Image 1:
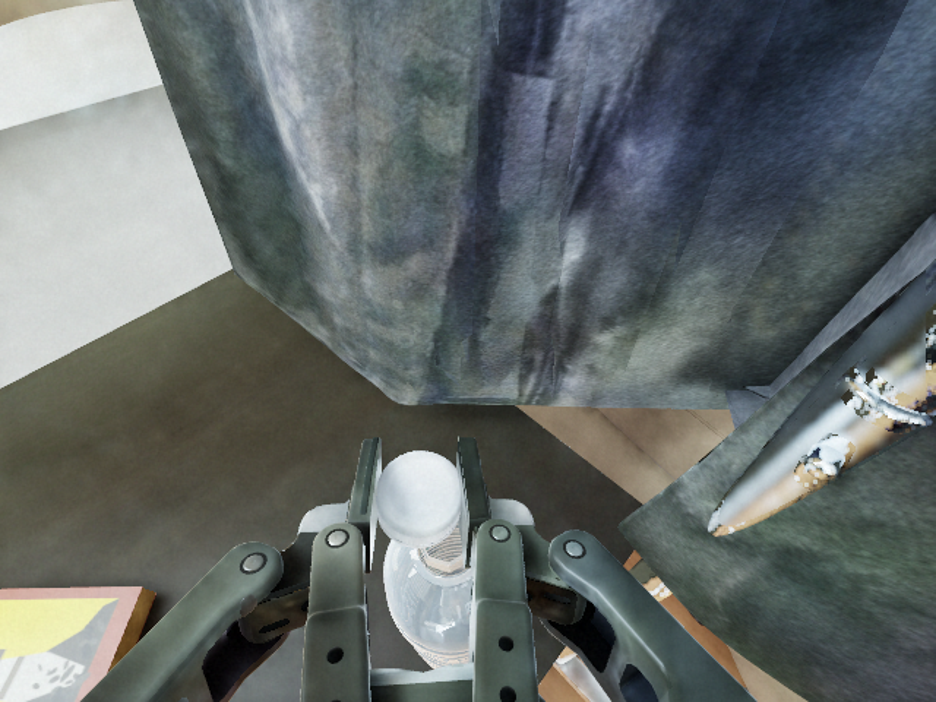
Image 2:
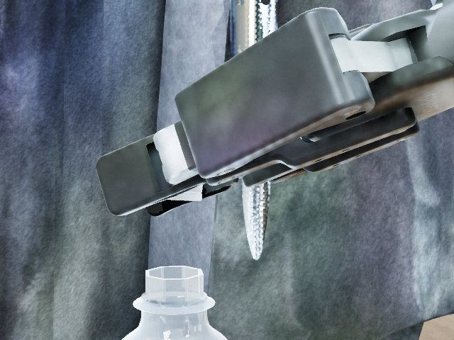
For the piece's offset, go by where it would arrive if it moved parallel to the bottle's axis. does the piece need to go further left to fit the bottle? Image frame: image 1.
no
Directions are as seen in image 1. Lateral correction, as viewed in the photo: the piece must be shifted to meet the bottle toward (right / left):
Right
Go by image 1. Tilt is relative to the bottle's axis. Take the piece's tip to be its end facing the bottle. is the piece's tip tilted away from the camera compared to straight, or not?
yes
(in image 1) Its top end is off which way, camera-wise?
Toward the camera.
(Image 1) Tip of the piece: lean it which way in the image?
Right
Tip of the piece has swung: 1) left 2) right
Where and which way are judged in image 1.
1
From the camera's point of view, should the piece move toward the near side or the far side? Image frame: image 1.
Toward the near side.
